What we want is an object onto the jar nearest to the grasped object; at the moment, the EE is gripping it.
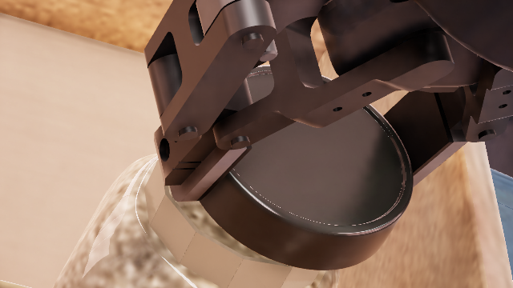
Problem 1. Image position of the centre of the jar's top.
[253, 191]
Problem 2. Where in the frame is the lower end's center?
[289, 182]
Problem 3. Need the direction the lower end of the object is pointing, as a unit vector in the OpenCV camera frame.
[-0.36, 0.66, 0.65]
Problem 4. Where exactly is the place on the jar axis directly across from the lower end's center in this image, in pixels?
[262, 175]
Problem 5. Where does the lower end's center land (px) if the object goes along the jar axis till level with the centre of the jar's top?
[280, 199]
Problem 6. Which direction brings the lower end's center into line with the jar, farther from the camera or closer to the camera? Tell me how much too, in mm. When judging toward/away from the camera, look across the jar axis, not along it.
closer, 2.9 mm
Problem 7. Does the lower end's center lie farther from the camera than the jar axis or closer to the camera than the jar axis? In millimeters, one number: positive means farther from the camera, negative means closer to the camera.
2.9
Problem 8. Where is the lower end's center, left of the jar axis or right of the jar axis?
right
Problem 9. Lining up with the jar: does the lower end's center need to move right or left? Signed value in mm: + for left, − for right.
8.1
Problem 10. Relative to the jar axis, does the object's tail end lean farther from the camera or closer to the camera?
closer
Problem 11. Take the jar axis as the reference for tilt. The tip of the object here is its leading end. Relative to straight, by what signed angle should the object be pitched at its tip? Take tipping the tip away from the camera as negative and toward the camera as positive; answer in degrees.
+4°
